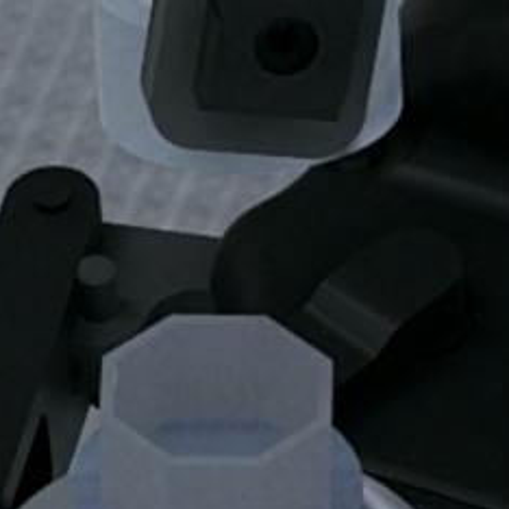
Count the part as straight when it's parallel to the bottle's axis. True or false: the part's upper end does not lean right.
true
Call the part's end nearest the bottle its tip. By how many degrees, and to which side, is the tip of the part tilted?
3° to the right
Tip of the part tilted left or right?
Right
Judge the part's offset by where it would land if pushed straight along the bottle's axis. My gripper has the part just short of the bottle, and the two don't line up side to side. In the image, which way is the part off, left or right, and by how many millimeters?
Right, 3.4 mm
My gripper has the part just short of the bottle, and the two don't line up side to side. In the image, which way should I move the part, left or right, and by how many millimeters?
Left, 3.4 mm
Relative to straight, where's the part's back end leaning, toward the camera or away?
It's leaning away from the camera.
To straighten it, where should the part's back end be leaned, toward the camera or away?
It should be leaned toward the camera.
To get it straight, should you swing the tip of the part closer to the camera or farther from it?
farther
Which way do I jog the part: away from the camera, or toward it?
toward
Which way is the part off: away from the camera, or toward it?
away
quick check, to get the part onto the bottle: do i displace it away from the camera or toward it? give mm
toward the camera, 14.0 mm
